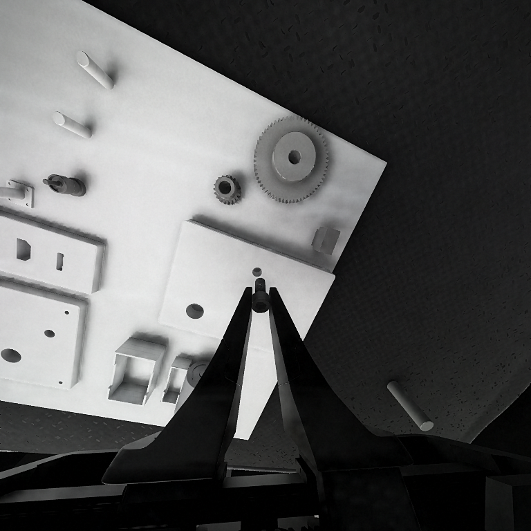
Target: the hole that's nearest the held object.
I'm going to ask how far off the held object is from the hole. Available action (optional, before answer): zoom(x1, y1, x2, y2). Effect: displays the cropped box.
zoom(210, 240, 310, 340)
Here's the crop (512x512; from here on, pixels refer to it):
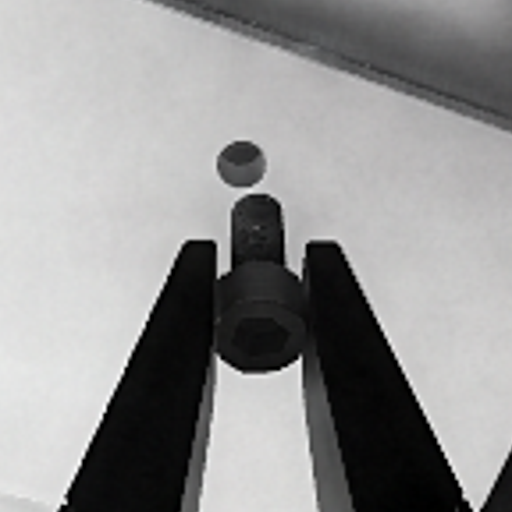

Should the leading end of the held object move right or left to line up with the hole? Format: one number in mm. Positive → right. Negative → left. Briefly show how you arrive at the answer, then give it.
Leading end at (256, 212), hole at (242, 164)
Gap along the axis ≈ 25.3 mm
Pushed straight in, it lands at (251, 162)
Its miss has a component of 9.3 px right
Scale that way ≈ 5.45 px/mm
Offset = 9.3 / 5.45 = 1.7 mm
Final answer: -1.7

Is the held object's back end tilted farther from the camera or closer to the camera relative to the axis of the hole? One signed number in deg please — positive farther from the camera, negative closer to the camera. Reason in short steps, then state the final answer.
If it were straight, the held object would be seen about 21° from end-on
It's seen about 34° from end-on
Its back end leans 34 - 21 = 13° farther from the camera, so its leading end points closer to the camera
Final answer: 13

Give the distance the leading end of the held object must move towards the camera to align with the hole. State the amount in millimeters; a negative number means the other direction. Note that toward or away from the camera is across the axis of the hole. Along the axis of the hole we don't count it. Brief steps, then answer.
Leading end at (256, 212), hole at (242, 164)
Gap along the axis ≈ 25.3 mm
Pushed straight in, it lands at (251, 162)
Its miss has a component of 1.4 px closer to the camera
Scale that way ≈ 5.15 px/mm
Offset = 1.4 / 5.15 = 0.3 mm
Final answer: -0.3
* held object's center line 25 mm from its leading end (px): (260, 321)
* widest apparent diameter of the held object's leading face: 51 px
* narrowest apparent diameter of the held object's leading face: 42 px
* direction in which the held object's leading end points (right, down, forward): [-0.05, -0.47, 0.88]
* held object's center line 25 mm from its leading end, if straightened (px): (264, 284)
